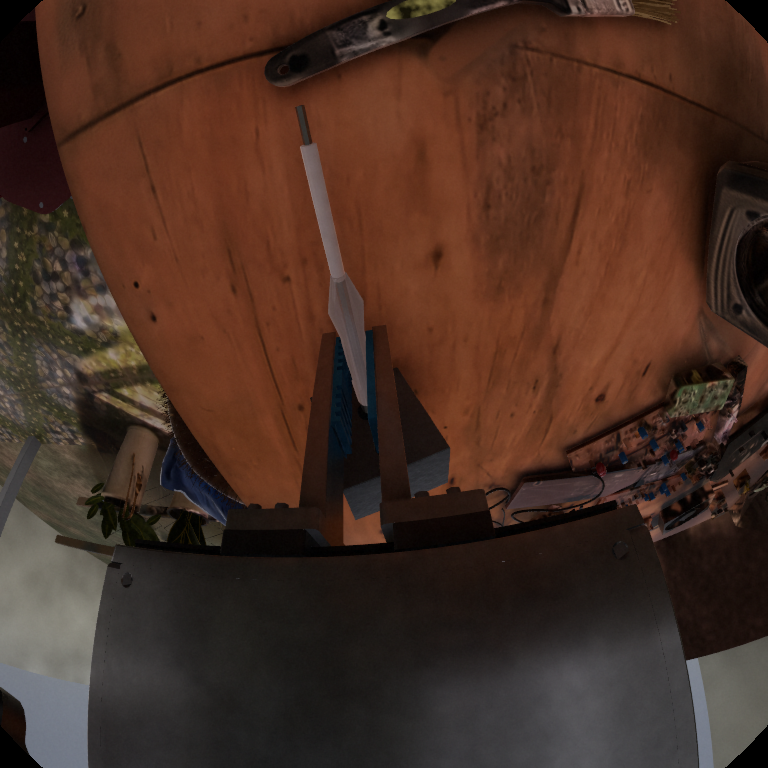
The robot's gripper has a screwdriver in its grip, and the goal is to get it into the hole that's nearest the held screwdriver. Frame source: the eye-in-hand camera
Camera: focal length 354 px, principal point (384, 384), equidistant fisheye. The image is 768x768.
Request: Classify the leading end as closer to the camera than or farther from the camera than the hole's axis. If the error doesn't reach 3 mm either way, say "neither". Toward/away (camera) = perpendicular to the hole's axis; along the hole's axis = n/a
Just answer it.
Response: neither

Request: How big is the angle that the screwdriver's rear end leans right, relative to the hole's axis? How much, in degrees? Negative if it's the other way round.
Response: -2

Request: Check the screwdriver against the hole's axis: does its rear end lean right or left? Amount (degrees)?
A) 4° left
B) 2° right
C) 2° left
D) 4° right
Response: C

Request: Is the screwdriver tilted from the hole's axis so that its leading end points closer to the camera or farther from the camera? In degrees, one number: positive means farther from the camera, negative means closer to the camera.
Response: +6

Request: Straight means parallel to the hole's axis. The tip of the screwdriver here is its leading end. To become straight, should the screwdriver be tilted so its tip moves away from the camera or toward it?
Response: It should be tilted so its tip moves toward the camera.

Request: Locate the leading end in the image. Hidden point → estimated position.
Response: (370, 407)

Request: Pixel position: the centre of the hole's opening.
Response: (370, 410)

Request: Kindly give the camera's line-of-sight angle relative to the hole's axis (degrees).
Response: 42°

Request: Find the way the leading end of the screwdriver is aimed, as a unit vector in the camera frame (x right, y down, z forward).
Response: [0.12, 0.64, 0.76]

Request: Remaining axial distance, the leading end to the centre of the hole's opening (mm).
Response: 3 mm

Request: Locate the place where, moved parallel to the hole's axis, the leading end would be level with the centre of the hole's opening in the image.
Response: (371, 410)
